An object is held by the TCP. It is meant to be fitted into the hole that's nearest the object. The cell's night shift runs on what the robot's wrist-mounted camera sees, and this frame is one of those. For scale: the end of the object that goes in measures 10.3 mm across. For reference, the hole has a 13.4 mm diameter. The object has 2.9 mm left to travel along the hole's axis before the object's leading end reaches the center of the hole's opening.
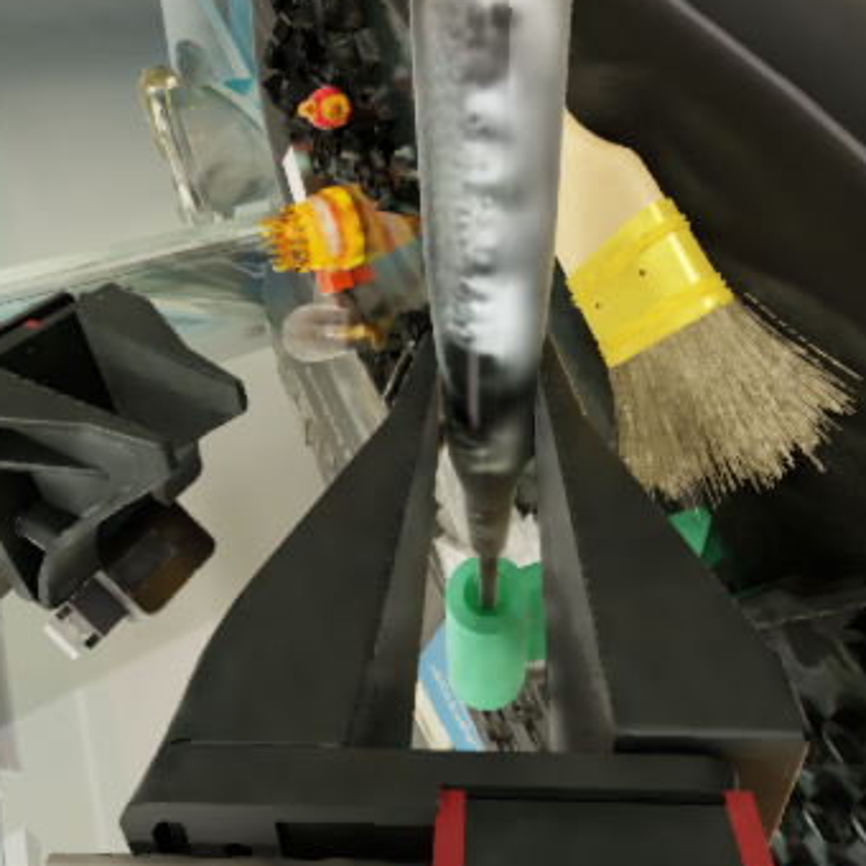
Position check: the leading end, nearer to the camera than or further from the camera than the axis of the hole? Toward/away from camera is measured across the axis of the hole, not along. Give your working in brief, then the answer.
Leading end at (488, 602), hole at (487, 592)
Gap along the axis ≈ 2.9 mm
Pushed straight in, it lands at (488, 609)
Its miss has a component of 16.9 px nearer to the camera
Scale that way ≈ 3.74 px/mm
Offset = 16.9 / 3.74 = 4.5 mm
So: Nearer
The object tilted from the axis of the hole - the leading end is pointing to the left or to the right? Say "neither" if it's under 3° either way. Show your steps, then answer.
Leading end at (488, 602)
50 mm back along its center line: (488, 455)
If it were straight, that would be at (490, 463)
The difference has a component of 2.2 px to the left
At about 4.64 px/mm, that's 2.2 / 4.64 = 0.5 mm
Its back end leans asin(0.5 / 50) = 1° that way, so its leading end points to the right
So: neither
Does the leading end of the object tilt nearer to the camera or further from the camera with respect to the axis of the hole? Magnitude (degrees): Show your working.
Leading end at (488, 602)
50 mm back along its center line: (488, 455)
If it were straight, that would be at (490, 463)
The difference has a component of 8.3 px further from the camera
At about 3.6 px/mm, that's 8.3 / 3.6 = 2.3 mm
Its back end leans asin(2.3 / 50) = 3° that way, so its leading end points nearer to the camera
So: Nearer, 3°
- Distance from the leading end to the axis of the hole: 4.5 mm
